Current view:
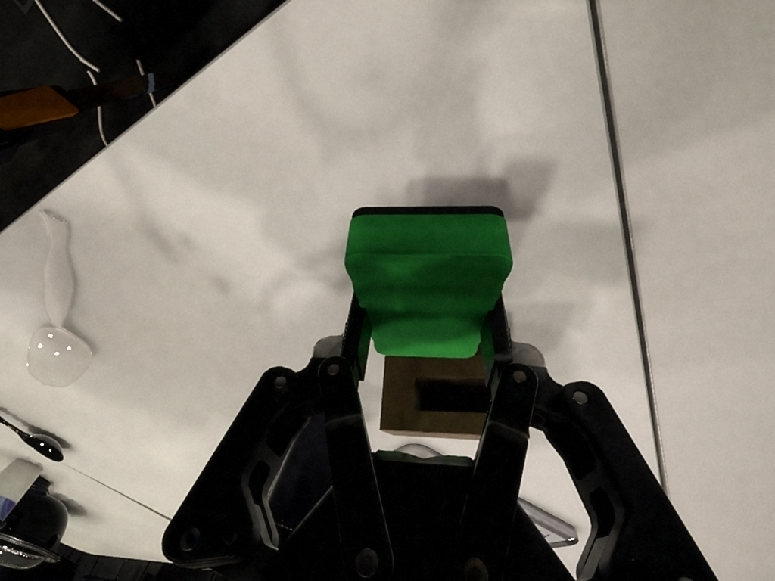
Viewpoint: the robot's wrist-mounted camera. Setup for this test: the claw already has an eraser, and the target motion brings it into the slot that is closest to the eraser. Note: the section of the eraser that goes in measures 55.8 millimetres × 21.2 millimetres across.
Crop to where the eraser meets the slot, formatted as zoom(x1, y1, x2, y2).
zoom(340, 220, 610, 490)
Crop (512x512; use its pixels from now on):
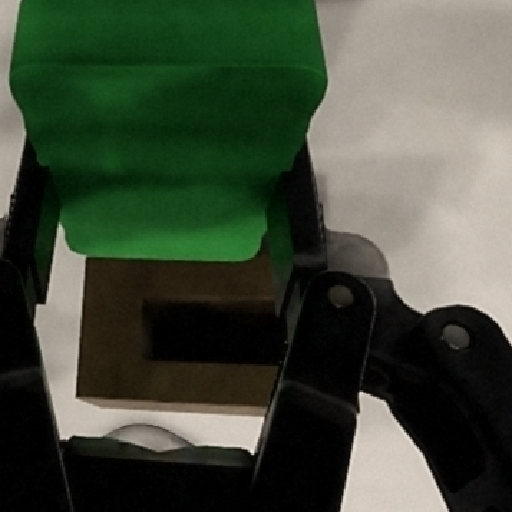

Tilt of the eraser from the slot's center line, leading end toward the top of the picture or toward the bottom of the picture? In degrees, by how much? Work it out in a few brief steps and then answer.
Leading end at (161, 227)
50 mm back along its center line: (162, 154)
If it were straight, that would be at (130, 160)
The difference has a component of 4.1 px toward the top of the picture
At about 3.71 px/mm, that's 4.1 / 3.71 = 1.1 mm
Its back end leans asin(1.1 / 50) = 1° that way, so its leading end points toward the bottom of the picture
=> 1° down

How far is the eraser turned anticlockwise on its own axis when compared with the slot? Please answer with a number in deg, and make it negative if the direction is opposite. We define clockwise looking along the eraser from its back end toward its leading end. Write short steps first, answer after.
Across its leading end, its midline runs from (82, 224) to (241, 229)
Matched to the slot, that would run from (82, 224) to (241, 230)
So it's rolled about 1° anticlockwise
=> 1

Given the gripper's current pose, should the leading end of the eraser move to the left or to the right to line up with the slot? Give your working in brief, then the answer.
Leading end at (161, 227), slot at (224, 329)
Gap along the axis ≈ 34.8 mm
Pushed straight in, it lands at (175, 259)
Its miss has a component of 43.6 px to the left
Scale that way ≈ 2.93 px/mm
Offset = 43.6 / 2.93 = 14.9 mm
=> right

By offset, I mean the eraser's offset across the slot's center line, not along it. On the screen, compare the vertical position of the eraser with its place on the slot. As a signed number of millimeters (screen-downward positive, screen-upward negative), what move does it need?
+25.0 mm

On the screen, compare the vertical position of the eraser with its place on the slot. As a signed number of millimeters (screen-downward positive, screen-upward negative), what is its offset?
-25.0 mm

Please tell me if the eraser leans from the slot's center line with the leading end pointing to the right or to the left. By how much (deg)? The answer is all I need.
9° left

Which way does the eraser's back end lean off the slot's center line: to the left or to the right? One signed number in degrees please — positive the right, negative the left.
9
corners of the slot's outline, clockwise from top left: (142, 295), (311, 297), (316, 367), (140, 360)
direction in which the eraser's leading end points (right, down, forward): [0.09, 0.48, 0.87]
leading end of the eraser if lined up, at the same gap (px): (216, 306)
